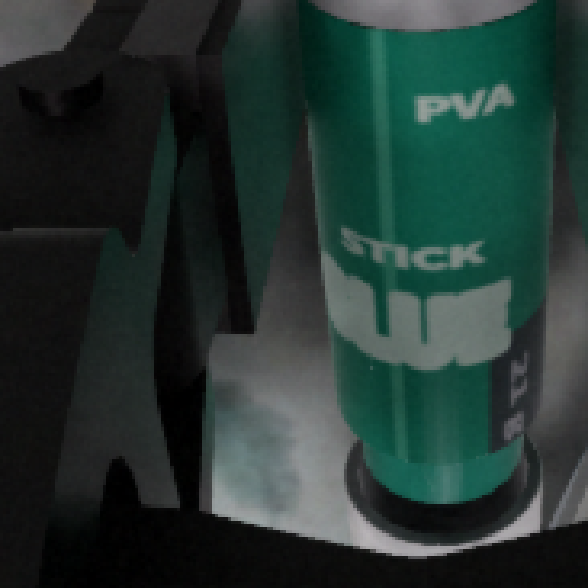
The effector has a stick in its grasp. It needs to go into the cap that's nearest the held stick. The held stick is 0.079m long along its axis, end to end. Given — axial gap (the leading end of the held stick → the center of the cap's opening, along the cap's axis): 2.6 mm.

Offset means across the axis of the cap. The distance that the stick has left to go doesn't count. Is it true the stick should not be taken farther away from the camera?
Yes
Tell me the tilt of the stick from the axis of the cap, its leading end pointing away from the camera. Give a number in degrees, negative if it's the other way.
1
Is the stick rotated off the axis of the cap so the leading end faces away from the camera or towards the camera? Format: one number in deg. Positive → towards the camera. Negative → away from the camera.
-1
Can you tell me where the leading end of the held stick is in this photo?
[442, 444]
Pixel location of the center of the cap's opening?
[442, 469]
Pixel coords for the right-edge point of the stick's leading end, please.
[522, 440]
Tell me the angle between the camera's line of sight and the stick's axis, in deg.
41 deg
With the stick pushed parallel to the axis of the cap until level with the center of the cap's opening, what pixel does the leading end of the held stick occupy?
[442, 458]
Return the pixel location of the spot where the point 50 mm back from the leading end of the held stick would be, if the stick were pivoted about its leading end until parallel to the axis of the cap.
[427, 101]
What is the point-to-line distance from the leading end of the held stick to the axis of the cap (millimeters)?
1.9 mm
